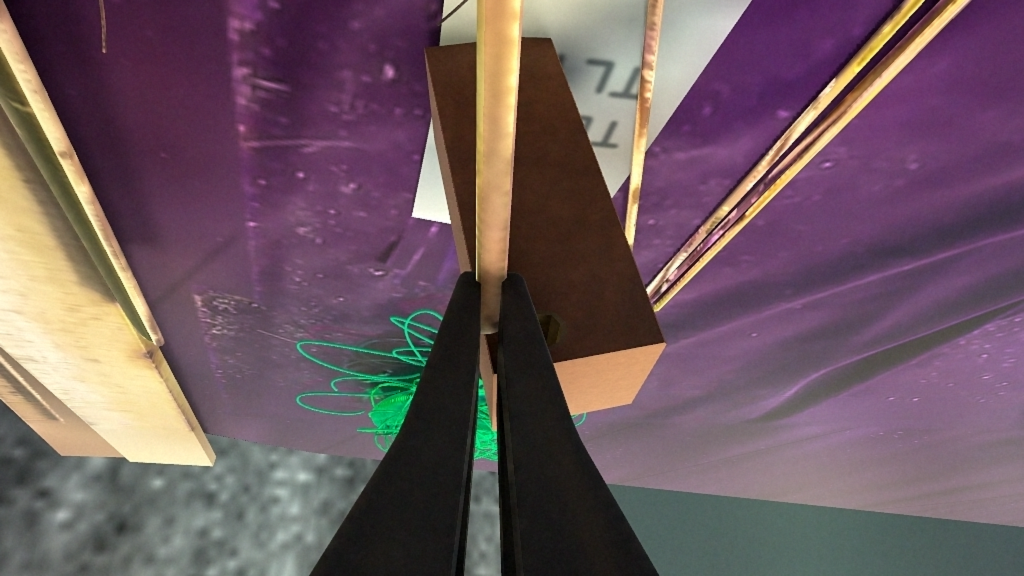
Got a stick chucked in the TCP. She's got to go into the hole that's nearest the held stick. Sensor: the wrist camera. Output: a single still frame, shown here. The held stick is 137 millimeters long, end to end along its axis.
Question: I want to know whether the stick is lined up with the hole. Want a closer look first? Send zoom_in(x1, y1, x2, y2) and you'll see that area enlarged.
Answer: zoom_in(370, 160, 640, 430)
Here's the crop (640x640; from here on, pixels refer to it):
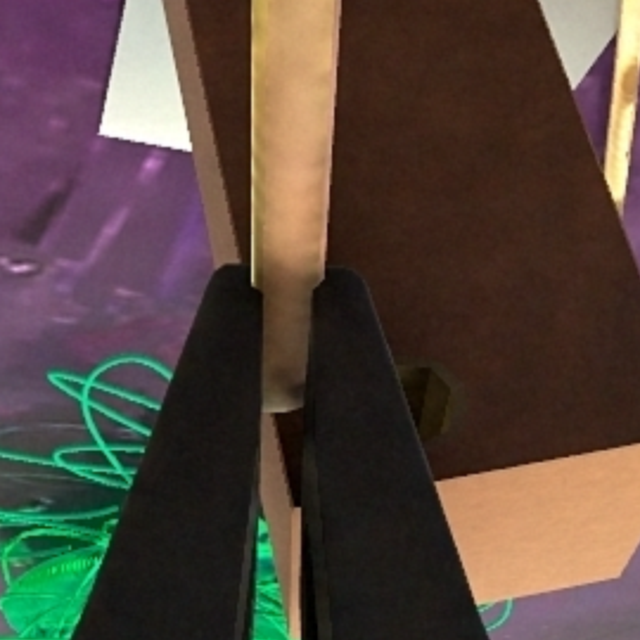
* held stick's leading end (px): (284, 395)
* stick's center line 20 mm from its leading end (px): (288, 257)
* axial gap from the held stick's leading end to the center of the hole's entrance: 4 mm
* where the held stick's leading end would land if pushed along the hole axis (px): (284, 417)
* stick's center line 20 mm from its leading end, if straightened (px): (284, 254)

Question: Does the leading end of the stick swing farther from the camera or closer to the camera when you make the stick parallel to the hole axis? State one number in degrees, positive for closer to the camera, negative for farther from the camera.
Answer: 1

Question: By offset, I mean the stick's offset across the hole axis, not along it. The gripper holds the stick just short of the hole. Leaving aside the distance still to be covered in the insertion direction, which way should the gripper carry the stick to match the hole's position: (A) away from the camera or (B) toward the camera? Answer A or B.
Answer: A

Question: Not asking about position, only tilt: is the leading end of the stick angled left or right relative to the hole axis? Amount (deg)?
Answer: 1 degree left
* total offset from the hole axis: 9 mm
